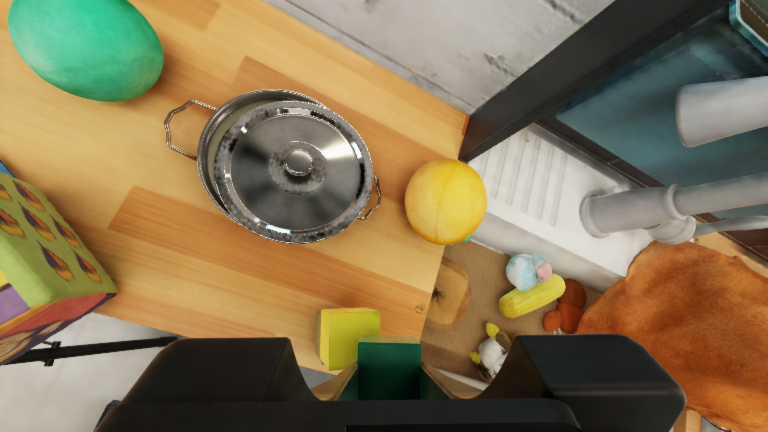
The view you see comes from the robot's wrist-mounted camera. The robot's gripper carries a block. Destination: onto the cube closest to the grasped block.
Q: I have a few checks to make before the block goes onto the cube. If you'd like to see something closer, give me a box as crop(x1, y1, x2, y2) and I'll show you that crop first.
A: crop(260, 232, 460, 432)
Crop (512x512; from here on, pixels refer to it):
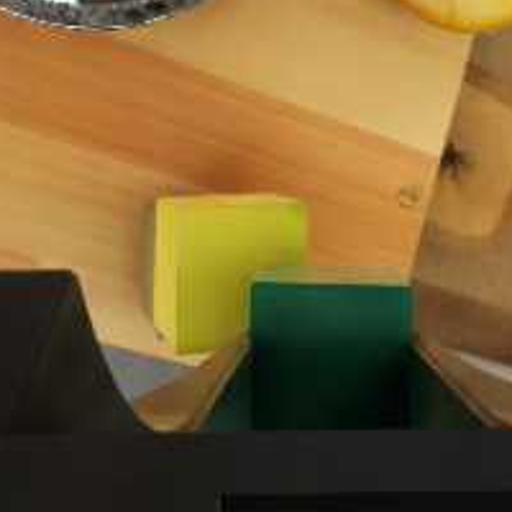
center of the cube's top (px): (245, 276)
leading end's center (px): (328, 337)
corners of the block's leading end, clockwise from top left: (262, 261), (397, 265), (397, 415), (256, 411)
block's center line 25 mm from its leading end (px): (329, 366)
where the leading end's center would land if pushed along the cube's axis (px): (314, 327)
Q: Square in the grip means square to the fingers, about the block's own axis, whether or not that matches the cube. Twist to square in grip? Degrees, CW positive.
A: -2°
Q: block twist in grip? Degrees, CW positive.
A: +2°
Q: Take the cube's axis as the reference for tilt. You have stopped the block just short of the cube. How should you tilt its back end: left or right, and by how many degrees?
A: Right, 20°
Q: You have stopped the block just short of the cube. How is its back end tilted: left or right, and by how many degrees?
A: Left, 20°
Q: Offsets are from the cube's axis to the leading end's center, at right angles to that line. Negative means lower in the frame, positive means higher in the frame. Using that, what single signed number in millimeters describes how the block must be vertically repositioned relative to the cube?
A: +11.5 mm
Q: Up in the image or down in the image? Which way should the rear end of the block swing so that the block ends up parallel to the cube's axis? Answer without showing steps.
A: down
